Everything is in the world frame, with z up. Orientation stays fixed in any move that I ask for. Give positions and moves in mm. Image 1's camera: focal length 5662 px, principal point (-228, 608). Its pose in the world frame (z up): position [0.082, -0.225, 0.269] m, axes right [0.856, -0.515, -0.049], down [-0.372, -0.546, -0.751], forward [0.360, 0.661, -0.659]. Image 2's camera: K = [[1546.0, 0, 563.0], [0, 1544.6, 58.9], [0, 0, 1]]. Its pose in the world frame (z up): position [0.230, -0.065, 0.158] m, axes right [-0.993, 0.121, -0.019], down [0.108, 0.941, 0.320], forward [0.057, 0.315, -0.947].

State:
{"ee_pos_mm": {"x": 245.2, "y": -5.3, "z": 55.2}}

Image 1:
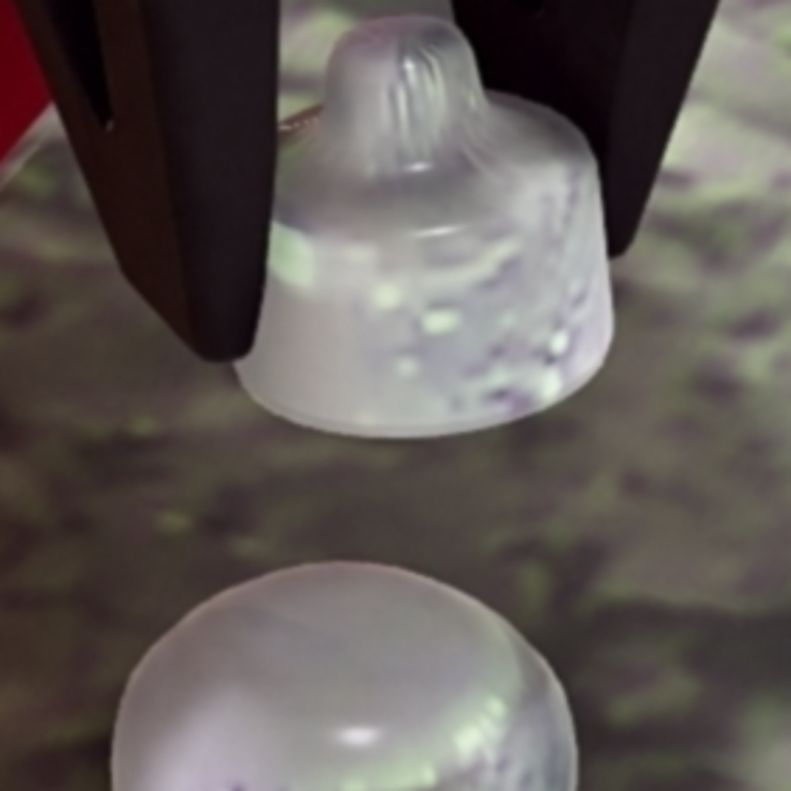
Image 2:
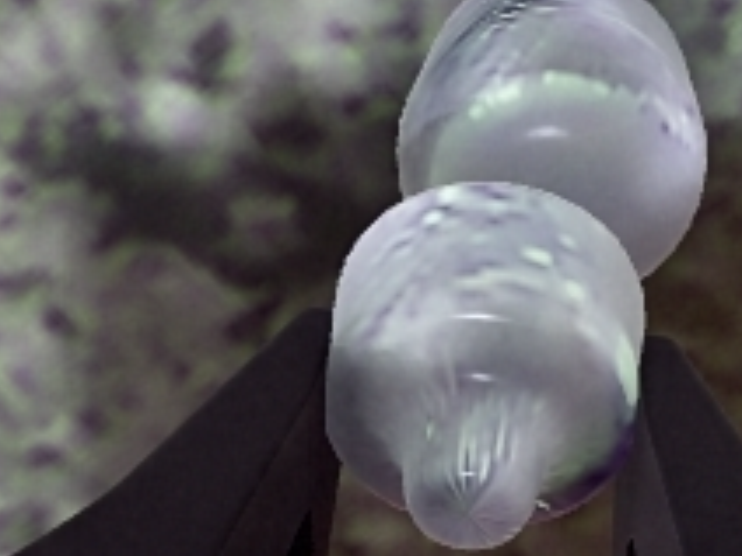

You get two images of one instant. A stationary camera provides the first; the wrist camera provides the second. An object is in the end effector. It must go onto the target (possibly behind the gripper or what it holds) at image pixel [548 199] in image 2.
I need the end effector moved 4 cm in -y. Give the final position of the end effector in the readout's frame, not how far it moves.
{"x": 245.2, "y": -45.3, "z": 55.2}
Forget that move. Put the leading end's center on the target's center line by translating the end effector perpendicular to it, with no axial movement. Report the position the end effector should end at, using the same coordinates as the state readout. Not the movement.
{"x": 241.9, "y": -2.7, "z": 55.2}
